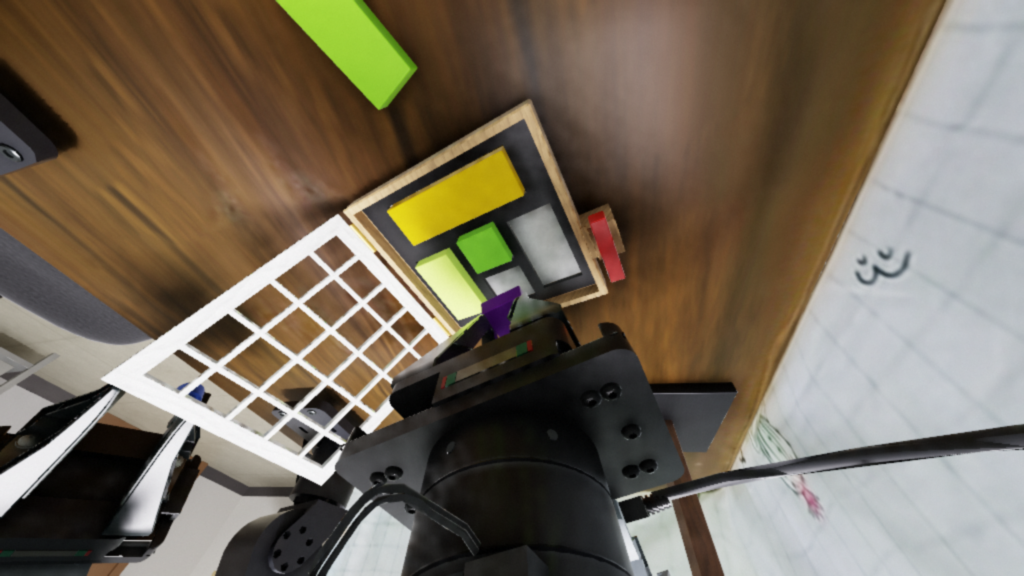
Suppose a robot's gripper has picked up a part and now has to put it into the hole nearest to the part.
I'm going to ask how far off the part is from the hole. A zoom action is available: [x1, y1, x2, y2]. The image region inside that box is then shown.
[450, 240, 600, 390]
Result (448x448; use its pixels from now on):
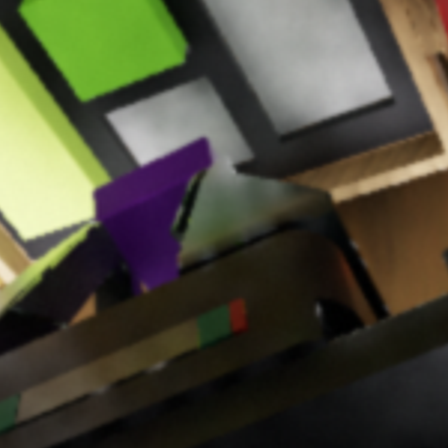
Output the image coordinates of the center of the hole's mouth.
(179, 141)
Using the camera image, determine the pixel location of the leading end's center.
(177, 203)
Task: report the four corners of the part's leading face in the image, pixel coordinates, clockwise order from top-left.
(91, 188), (205, 133), (259, 218), (152, 266)
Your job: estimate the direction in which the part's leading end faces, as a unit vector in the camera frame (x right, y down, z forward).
[-0.11, -0.59, 0.80]
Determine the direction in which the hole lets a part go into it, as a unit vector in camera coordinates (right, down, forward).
[0.08, -0.62, 0.78]
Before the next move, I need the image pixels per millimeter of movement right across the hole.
4.0
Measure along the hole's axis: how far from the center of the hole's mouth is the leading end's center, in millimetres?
30.2 mm
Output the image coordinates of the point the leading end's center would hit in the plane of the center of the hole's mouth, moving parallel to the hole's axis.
(188, 120)
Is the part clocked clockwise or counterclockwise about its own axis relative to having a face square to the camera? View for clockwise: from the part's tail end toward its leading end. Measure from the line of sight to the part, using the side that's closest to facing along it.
counterclockwise
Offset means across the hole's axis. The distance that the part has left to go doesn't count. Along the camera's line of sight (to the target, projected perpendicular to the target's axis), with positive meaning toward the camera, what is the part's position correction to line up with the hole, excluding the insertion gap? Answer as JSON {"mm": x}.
{"mm": -6.9}
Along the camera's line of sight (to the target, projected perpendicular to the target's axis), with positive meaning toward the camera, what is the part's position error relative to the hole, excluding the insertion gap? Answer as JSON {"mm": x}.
{"mm": 6.9}
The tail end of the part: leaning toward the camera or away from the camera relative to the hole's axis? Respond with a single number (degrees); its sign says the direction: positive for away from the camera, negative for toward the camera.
-3
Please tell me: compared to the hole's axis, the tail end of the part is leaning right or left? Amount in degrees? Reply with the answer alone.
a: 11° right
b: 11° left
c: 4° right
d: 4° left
a
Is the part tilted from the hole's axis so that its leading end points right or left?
left
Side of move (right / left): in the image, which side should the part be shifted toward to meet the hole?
Left
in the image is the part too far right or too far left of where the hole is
too far right
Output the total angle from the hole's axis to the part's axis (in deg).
11°
